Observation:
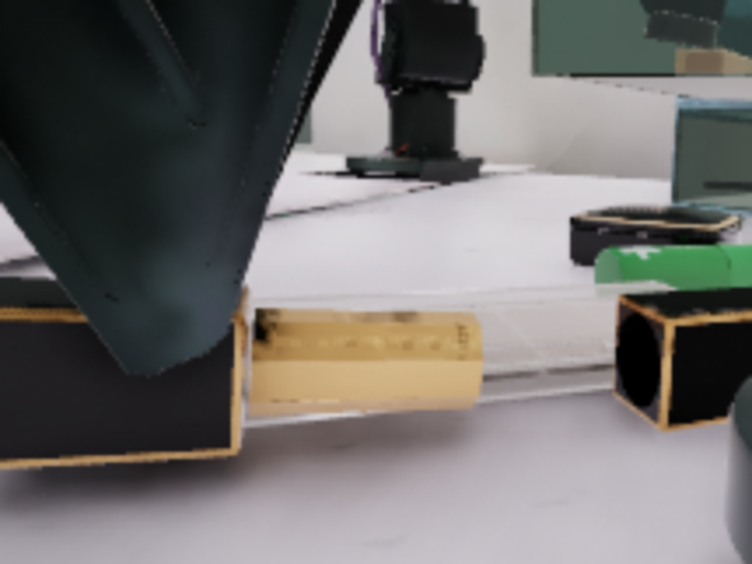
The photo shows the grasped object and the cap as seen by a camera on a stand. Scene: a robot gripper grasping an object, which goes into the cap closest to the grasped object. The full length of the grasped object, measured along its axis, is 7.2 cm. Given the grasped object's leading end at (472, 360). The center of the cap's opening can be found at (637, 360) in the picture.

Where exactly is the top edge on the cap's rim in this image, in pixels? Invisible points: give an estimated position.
(633, 312)
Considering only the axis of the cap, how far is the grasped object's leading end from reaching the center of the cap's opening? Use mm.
31.1 mm
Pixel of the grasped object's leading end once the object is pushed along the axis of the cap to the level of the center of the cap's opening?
(624, 345)
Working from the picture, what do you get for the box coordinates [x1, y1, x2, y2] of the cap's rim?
[617, 312, 661, 408]
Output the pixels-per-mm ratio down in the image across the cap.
5.1
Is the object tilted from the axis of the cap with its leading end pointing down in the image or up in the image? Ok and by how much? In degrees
Down, 5 deg
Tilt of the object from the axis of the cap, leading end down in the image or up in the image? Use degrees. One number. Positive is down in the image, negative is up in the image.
5
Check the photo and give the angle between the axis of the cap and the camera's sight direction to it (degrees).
63 deg
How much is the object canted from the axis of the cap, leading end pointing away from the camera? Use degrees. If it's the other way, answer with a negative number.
-1
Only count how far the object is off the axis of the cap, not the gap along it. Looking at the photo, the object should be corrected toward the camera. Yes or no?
Yes
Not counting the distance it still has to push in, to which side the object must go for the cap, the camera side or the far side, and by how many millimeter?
To the camera side, 5.3 mm.
